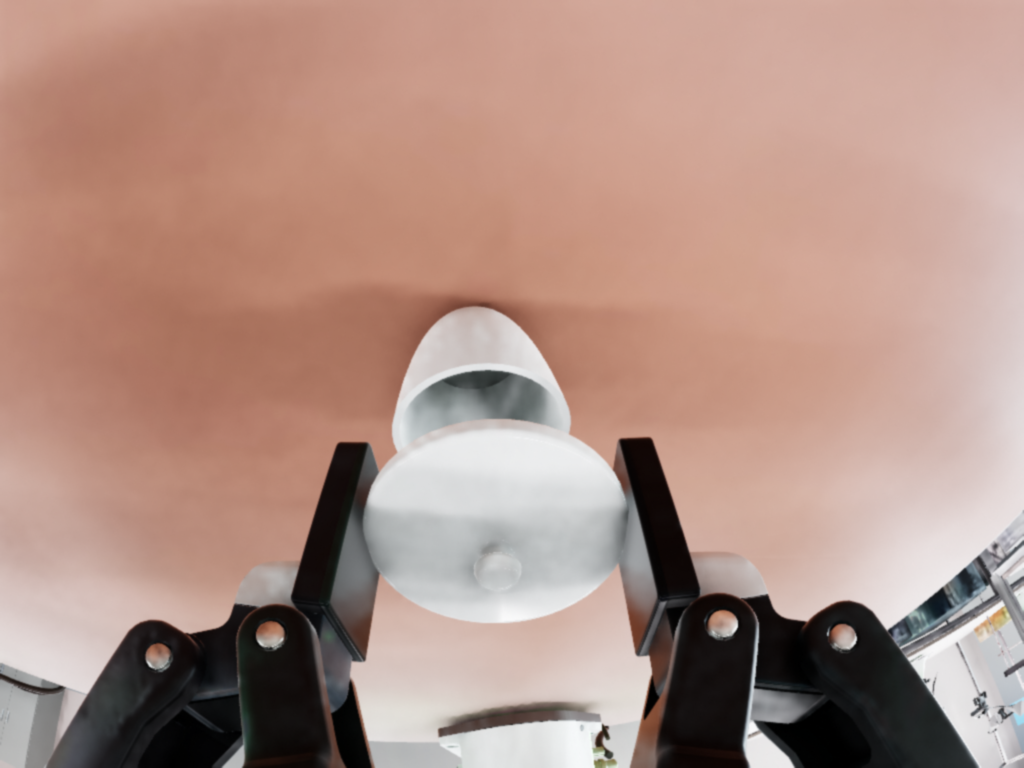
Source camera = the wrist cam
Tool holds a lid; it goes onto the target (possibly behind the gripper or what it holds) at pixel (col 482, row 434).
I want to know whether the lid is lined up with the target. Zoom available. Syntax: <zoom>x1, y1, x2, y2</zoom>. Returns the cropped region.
<zoom>260, 260, 730, 730</zoom>
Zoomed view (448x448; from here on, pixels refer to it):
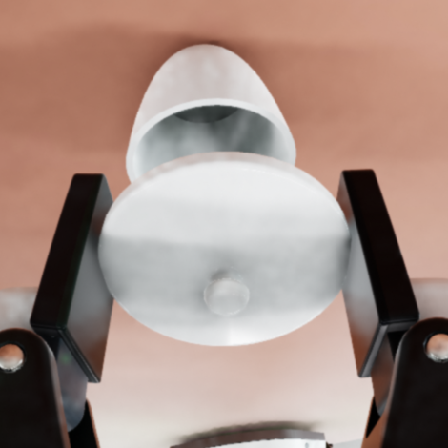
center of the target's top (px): [212, 165]
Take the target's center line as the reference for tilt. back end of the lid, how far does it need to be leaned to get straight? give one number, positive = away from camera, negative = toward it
+14°
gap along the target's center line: 2.9 cm
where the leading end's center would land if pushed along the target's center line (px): [213, 155]
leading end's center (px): [225, 256]
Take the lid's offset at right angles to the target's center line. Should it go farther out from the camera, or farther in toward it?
Farther out from the camera, 4 mm.
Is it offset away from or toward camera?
Toward
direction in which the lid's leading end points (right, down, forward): [-0.04, -0.45, 0.89]
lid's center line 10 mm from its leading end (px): [226, 292]
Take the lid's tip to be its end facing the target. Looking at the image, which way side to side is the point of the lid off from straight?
Right
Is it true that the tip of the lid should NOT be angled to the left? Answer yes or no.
no
